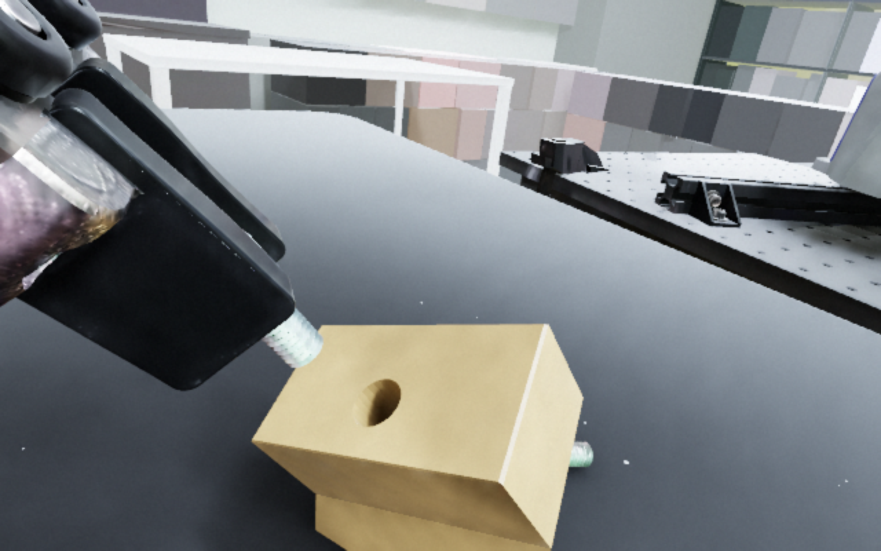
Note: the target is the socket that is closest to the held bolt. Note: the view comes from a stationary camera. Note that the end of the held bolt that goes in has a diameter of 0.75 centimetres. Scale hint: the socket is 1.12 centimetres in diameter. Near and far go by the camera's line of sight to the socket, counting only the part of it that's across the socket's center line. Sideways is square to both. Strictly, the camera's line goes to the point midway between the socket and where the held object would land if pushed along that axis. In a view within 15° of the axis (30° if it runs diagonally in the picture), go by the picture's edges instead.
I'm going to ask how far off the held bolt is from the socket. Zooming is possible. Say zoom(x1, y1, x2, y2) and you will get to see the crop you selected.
zoom(250, 300, 460, 510)
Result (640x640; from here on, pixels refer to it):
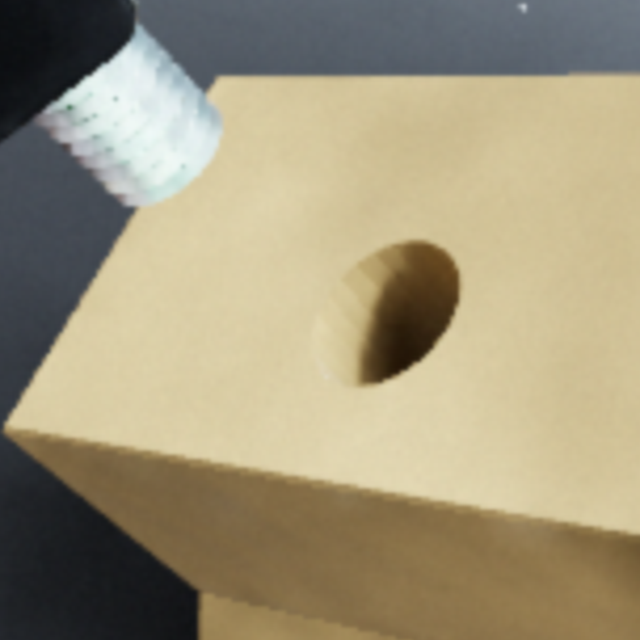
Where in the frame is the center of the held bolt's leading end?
(166, 151)
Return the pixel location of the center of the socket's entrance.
(385, 311)
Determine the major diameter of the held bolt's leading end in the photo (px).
136
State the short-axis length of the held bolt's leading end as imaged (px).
75
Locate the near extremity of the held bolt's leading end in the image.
(191, 180)
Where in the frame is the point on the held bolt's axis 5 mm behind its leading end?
(114, 99)
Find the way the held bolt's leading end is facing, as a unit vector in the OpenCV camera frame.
[0.43, 0.67, 0.61]
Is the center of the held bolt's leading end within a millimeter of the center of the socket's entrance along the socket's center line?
no
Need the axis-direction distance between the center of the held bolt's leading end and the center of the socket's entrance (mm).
21.9
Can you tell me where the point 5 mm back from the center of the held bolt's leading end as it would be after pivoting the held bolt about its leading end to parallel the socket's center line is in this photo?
(115, 97)
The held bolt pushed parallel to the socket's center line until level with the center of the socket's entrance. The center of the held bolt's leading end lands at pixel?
(357, 356)
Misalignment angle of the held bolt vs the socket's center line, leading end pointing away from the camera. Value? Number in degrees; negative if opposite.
+1.1
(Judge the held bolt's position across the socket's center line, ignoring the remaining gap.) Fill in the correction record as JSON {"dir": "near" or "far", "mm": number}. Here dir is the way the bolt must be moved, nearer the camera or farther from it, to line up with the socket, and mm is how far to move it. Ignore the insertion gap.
{"dir": "far", "mm": 1.2}
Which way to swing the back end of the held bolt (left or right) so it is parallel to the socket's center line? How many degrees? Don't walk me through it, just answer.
1.3° right
